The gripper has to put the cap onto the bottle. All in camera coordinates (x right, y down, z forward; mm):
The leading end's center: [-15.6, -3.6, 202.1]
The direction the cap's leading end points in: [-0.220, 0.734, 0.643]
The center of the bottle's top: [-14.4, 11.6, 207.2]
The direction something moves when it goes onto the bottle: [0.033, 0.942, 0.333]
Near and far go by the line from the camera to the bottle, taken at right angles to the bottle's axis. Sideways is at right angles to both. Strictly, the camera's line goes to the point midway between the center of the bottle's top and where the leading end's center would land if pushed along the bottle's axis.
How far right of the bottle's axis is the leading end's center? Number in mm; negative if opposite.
-1
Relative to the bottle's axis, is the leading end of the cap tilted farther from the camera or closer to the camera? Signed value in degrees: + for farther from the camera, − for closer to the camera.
23
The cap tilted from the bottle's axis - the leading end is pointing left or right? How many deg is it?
12° left
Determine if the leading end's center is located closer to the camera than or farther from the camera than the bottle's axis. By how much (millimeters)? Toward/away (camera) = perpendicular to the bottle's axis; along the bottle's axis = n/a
0 mm
